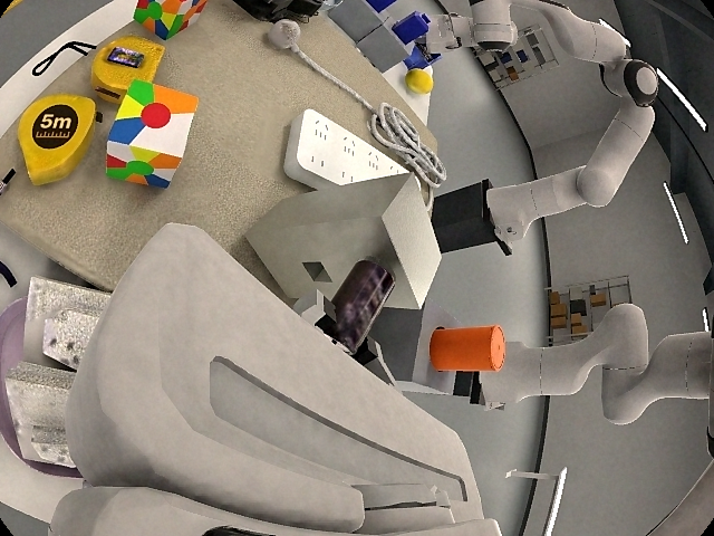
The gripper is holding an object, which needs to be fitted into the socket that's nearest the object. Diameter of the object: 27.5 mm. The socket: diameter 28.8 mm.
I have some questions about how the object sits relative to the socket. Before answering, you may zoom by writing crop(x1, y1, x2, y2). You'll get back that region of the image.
crop(300, 200, 440, 340)
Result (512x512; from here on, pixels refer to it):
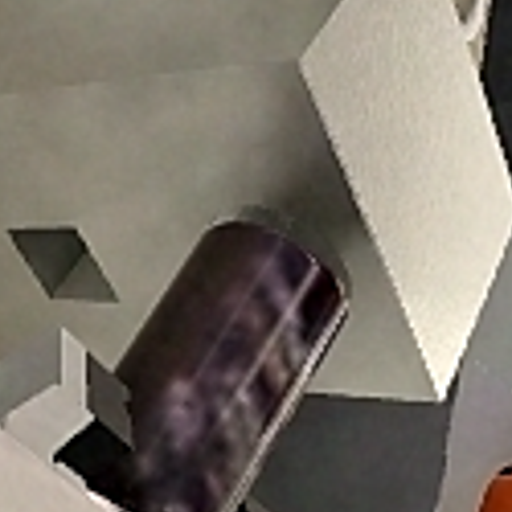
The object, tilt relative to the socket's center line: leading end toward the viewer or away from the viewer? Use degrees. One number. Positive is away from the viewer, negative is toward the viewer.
-12
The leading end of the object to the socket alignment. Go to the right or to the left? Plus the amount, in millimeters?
1 mm left
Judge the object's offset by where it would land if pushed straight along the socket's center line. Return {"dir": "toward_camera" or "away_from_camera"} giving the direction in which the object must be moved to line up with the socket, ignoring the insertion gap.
{"dir": "away_from_camera"}
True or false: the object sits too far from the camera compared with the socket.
False
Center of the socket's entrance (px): (275, 268)
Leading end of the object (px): (277, 271)
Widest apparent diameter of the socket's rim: 163 px
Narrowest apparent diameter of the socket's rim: 100 px
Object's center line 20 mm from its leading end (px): (218, 368)
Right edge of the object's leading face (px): (347, 313)
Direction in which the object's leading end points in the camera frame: [0.50, -0.76, 0.42]
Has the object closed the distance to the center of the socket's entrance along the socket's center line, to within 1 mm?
No
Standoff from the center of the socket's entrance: 8 mm
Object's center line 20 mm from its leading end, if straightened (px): (225, 358)
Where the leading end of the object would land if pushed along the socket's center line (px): (295, 240)
